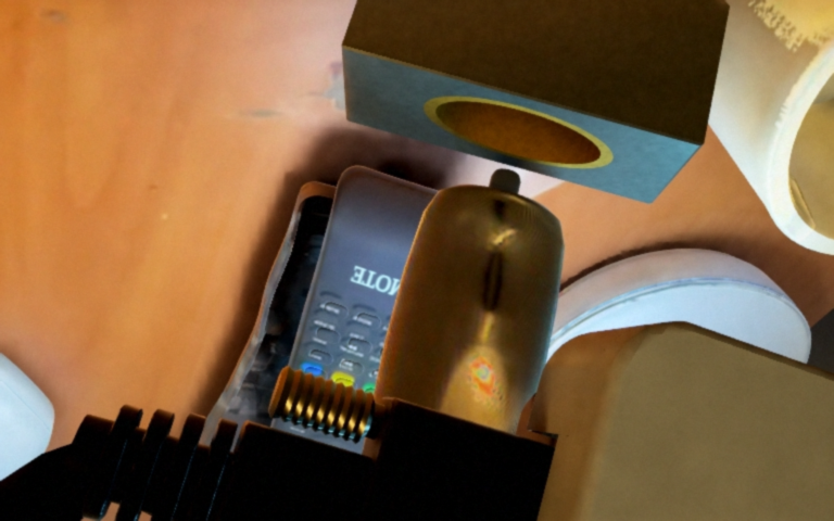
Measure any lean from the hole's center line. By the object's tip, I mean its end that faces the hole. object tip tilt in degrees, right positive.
-2
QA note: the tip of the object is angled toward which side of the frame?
Left
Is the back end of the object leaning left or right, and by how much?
Right, 2°
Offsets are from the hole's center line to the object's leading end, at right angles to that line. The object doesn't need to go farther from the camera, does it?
No, it doesn't.
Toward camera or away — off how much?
19 mm away from the camera.
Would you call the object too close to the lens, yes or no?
No
